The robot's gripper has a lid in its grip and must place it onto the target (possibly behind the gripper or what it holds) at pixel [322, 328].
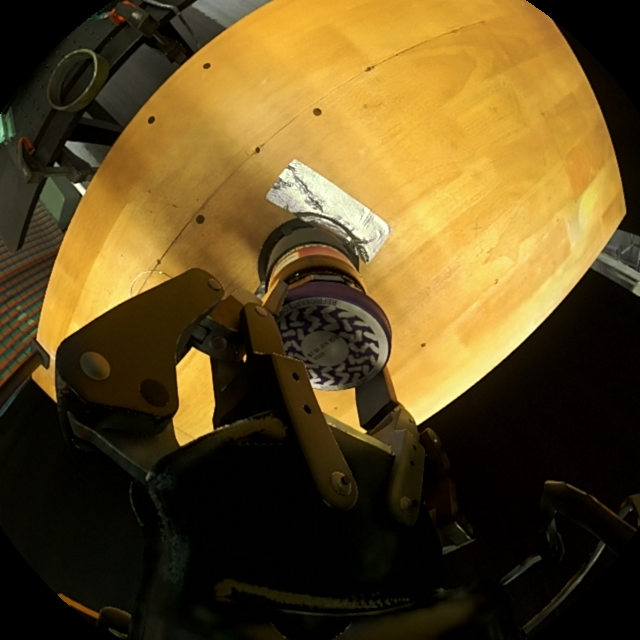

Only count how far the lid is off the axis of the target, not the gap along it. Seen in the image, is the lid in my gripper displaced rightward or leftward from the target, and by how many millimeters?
Rightward, 1.2 mm

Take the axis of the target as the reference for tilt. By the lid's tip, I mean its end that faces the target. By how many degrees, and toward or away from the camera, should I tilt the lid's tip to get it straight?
8 degrees, away from the camera.

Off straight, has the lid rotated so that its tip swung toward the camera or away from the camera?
Toward the camera

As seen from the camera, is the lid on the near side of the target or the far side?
near

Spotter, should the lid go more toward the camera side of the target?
No

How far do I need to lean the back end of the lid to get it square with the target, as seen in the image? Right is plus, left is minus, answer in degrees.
15°

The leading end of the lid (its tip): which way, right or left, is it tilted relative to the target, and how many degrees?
Right, 15°

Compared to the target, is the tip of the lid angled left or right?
Right.
